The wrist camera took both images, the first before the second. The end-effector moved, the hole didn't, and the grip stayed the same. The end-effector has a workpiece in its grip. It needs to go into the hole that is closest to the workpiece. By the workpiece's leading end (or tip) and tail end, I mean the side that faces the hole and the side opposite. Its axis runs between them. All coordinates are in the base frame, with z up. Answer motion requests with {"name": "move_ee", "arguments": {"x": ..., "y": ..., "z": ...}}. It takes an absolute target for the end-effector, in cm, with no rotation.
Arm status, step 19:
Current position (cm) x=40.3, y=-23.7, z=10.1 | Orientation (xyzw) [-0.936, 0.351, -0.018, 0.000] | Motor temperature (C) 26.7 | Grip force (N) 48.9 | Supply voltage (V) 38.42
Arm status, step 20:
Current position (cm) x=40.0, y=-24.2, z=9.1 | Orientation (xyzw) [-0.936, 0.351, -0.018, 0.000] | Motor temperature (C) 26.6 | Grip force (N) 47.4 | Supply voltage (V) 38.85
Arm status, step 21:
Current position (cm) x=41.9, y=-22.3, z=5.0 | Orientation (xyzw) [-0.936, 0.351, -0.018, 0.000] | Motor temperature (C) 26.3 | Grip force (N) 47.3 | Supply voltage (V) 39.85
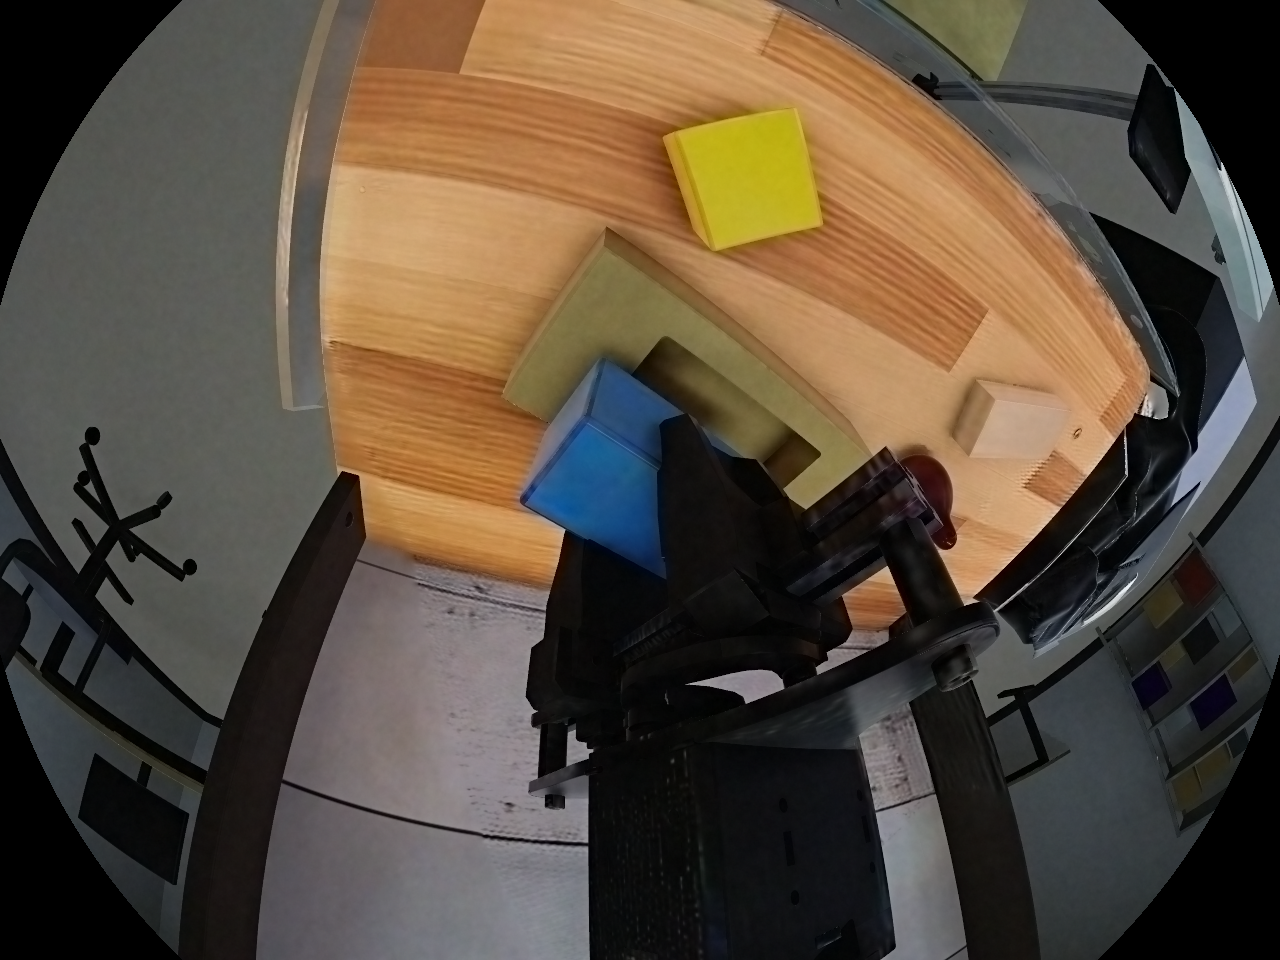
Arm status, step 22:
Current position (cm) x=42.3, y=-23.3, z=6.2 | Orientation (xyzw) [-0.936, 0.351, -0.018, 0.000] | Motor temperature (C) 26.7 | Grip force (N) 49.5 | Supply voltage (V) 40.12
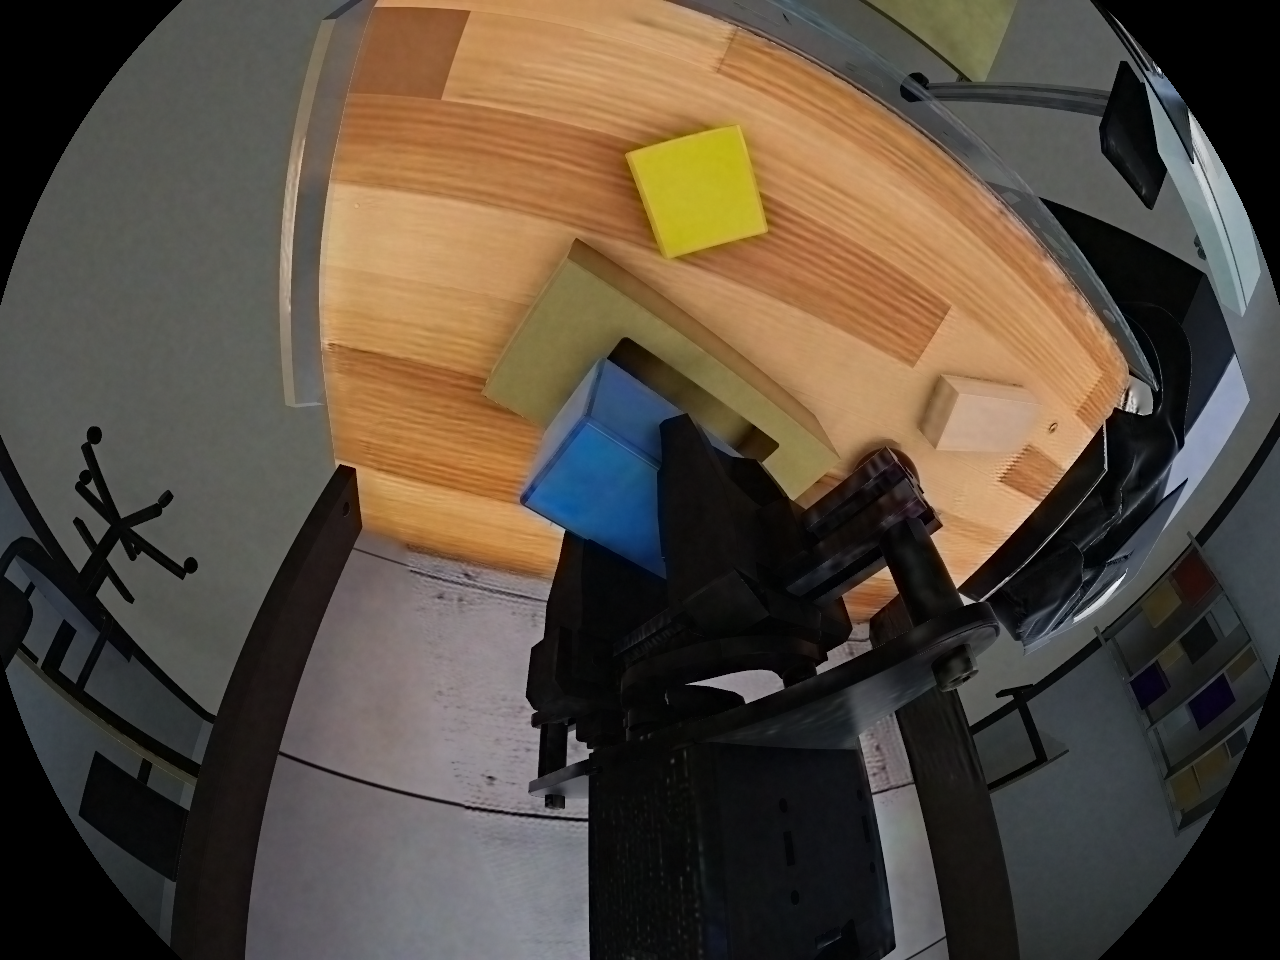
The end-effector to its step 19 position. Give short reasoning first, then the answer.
Now at x=42.3, y=-23.3, z=6.2
Move by x=-2.0, y=-0.4, z=3.9
x: 42.3 - 2.0 = 40.3
y: -23.3 - 0.4 = -23.7
z: 6.2 + 3.9 = 10.1
Answer: {"name": "move_ee", "arguments": {"x": 40.3, "y": -23.7, "z": 10.1}}
